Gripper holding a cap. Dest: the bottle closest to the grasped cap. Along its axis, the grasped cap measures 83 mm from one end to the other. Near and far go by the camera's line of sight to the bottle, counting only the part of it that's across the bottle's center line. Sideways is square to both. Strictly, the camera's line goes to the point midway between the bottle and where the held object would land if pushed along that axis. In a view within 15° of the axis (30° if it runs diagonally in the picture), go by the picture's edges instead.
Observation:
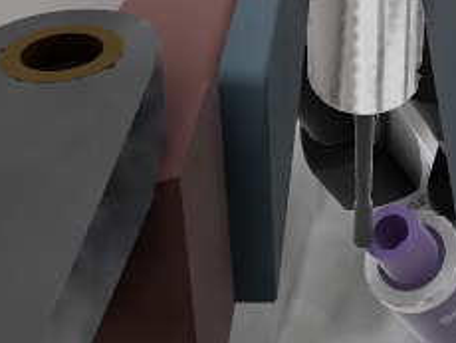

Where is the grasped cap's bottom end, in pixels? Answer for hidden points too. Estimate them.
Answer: (363, 238)

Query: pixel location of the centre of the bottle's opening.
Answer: (390, 231)

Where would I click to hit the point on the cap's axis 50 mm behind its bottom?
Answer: (364, 60)

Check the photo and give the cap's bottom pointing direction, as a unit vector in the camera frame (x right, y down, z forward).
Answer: [0.00, 0.68, 0.73]

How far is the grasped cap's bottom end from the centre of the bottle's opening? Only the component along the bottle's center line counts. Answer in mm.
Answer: 2.5 mm

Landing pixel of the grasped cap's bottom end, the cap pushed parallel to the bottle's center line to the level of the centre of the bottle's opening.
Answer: (368, 244)

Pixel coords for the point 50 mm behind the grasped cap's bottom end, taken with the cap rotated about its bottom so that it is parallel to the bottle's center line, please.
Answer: (229, 91)

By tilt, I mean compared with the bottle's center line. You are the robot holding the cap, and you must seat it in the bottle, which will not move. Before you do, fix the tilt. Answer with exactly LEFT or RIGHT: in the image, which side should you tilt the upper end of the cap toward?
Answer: LEFT
